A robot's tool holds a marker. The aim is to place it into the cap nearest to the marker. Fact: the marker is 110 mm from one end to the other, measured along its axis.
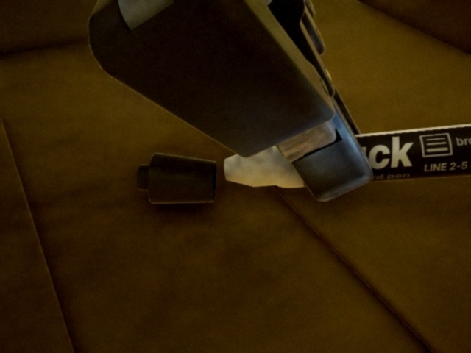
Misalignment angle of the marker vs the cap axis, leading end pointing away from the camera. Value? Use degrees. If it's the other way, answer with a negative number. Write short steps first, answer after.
If it were straight, the marker would be seen about 87° from end-on
It's seen about 80° from end-on
Its back end leans 87 - 80 = 7° towards the camera, so its leading end points away from the camera
Answer: 7
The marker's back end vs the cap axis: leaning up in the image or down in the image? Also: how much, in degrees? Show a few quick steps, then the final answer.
Leading end at (226, 169)
50 mm back along its center line: (362, 158)
If it were straight, that would be at (359, 177)
The difference has a component of 18.5 px up in the image
At about 2.72 px/mm, that's 18.5 / 2.72 = 6.8 mm
Its back end leans asin(6.8 / 50) = 8° that way, so its leading end points down in the image
Answer: up, 8 degrees
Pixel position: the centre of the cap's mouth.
(213, 181)
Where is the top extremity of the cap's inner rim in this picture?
(214, 161)
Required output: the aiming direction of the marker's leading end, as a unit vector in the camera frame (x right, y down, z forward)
[-0.99, 0.08, 0.15]
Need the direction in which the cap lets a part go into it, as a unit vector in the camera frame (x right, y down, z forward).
[-1.00, -0.06, 0.03]
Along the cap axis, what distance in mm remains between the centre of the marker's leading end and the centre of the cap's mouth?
4.2 mm
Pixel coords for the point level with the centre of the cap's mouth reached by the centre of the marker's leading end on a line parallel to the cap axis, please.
(215, 168)
